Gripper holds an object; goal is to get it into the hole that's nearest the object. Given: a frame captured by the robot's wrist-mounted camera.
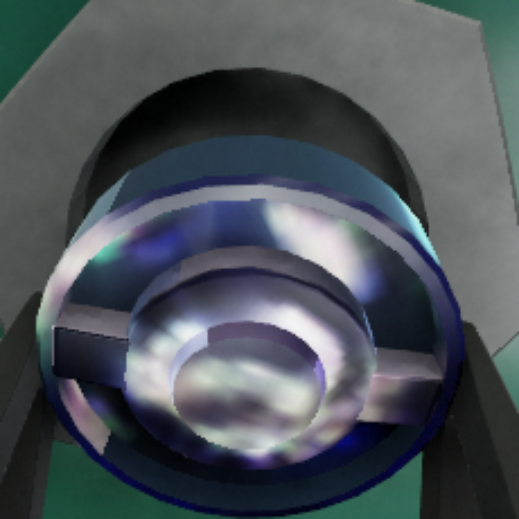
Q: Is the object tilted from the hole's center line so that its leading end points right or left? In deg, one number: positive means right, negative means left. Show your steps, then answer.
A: Leading end at (251, 313)
20 mm back along its center line: (248, 387)
If it were straight, that would be at (251, 369)
The difference has a component of 2.1 px left
At about 6.9 px/mm, that's 2.1 / 6.9 = 0.3 mm
Its back end leans asin(0.3 / 20) = 1° that way, so its leading end points right
Answer: 1

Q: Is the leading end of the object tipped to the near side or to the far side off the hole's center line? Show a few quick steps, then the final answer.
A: If it were straight, the object would be seen about 24° from end-on
It's seen about 33° from end-on
Its back end leans 33 - 24 = 9° to the far side, so its leading end points to the near side
Answer: near side

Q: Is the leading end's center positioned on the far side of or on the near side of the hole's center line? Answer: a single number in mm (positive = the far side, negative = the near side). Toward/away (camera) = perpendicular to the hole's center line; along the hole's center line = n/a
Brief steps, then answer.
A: Leading end at (251, 313), hole at (247, 255)
Gap along the axis ≈ 10.3 mm
Pushed straight in, it lands at (251, 291)
Its miss has a component of 36.2 px to the far side
Scale that way ≈ 5.06 px/mm
Offset = 36.2 / 5.06 = 7.2 mm
Answer: 7.2

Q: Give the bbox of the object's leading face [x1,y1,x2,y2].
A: [66, 132, 437, 448]

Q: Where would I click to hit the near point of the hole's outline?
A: (250, 67)

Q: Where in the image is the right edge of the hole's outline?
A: (428, 256)

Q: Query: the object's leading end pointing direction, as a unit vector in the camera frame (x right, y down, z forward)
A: [0.00, -0.36, 0.93]

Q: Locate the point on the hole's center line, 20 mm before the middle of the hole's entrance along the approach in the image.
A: (245, 296)

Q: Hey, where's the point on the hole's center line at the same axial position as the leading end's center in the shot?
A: (246, 274)

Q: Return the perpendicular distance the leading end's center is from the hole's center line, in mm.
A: 7.2
